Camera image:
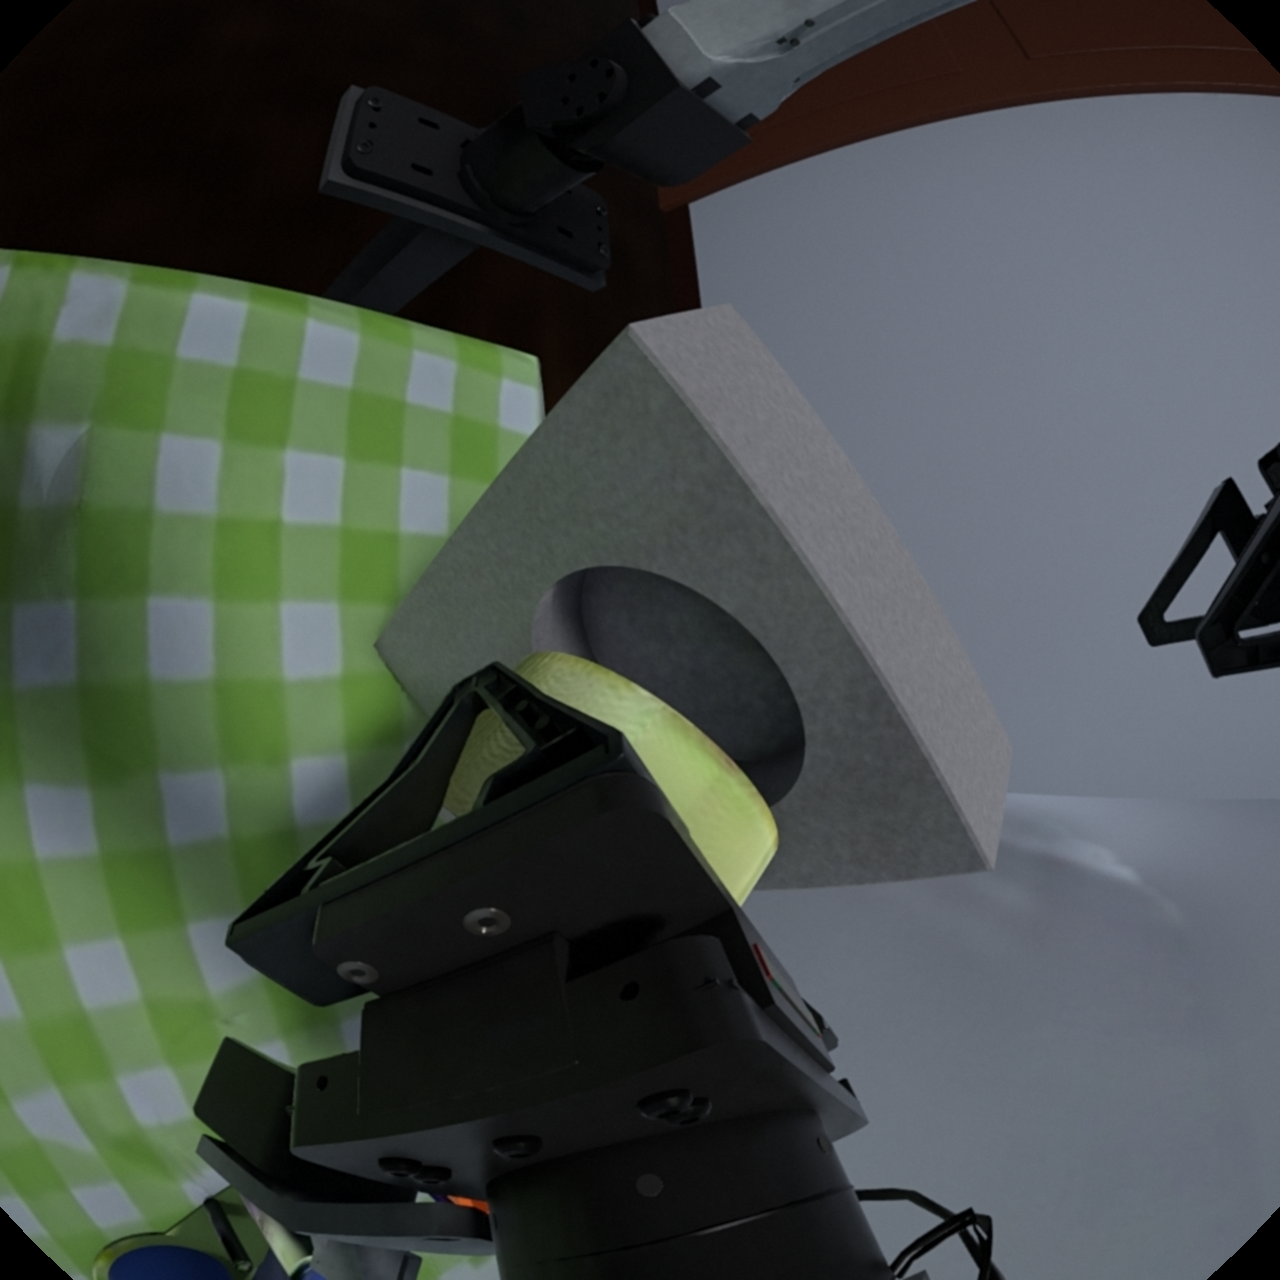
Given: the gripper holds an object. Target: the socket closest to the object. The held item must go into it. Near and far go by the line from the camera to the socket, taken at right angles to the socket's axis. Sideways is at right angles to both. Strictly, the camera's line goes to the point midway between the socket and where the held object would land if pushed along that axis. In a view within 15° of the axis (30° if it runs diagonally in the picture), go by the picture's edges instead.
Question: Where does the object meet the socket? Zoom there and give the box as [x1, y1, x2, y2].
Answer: [400, 460, 1000, 1060]
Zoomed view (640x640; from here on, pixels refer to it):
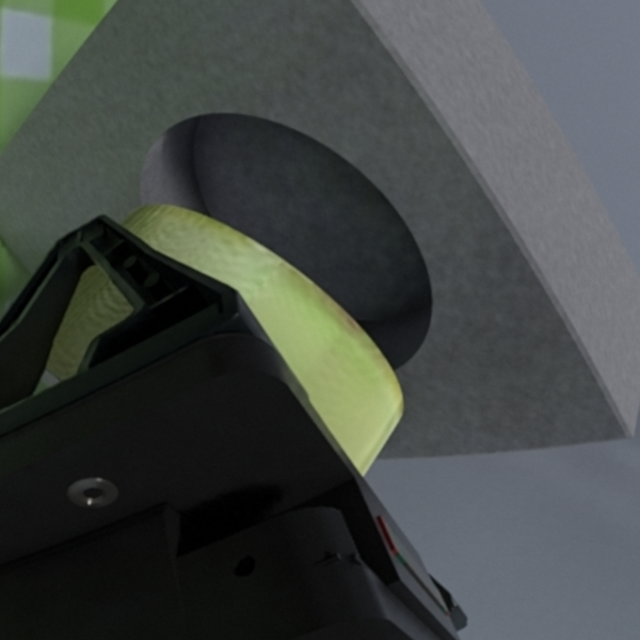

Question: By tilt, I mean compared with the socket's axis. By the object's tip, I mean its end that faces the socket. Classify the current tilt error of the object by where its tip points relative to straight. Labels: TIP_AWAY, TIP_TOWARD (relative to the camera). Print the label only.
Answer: TIP_TOWARD

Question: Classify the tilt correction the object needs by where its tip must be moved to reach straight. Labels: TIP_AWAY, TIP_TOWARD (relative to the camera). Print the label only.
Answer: TIP_AWAY

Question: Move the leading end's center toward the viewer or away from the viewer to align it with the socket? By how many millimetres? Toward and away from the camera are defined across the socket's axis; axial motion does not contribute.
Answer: Toward, 5.4 mm
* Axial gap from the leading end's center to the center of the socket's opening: 14.7 mm
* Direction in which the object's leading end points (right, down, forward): [0.58, -0.66, 0.48]
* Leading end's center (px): (255, 328)

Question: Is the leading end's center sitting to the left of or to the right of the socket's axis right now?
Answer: Right

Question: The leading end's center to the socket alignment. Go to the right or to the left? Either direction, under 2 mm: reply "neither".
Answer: Left
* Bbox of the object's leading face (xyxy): [127, 202, 403, 428]
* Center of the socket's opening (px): (271, 263)
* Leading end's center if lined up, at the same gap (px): (241, 301)
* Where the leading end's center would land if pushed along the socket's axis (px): (285, 290)
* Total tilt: 13°
